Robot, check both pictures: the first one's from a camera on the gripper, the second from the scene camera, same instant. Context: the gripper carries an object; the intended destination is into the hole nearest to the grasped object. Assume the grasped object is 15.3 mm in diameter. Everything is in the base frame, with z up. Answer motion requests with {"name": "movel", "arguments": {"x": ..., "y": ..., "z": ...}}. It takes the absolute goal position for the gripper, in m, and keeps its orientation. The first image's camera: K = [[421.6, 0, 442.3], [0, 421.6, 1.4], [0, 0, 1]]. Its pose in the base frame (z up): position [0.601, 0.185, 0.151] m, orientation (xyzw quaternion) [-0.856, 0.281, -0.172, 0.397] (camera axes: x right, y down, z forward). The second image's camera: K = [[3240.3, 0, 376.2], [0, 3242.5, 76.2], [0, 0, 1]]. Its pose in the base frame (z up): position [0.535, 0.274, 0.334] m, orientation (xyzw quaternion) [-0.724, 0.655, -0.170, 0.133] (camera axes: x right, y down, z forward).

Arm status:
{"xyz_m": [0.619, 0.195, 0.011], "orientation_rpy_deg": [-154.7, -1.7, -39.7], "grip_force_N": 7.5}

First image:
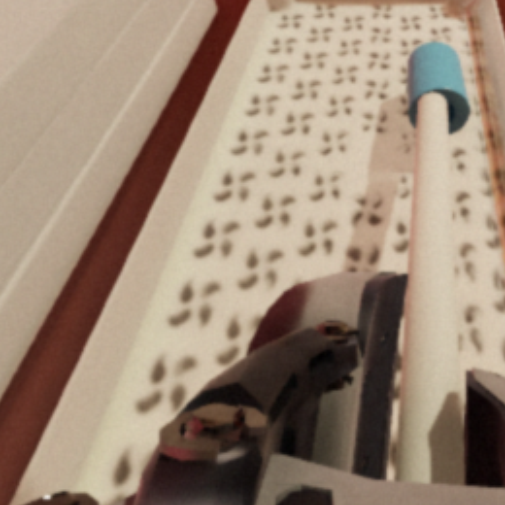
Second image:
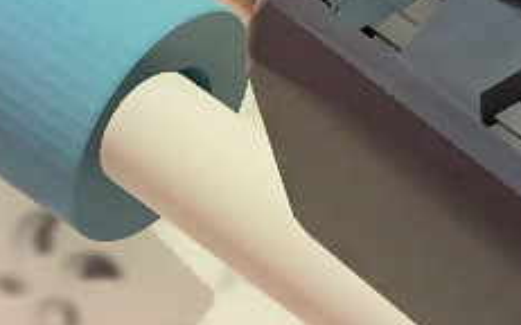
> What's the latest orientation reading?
[-154.7, -1.7, -39.7]
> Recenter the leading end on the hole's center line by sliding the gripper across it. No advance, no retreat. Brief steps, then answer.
Now at [0.619, 0.195, 0.011]
Move by [0.003, -0.004, -0.008]
x: 0.619 + 0.003 = 0.622
y: 0.195 - 0.004 = 0.191
z: 0.011 - 0.008 = 0.003
Answer: {"name": "movel", "arguments": {"x": 0.622, "y": 0.191, "z": 0.003}}
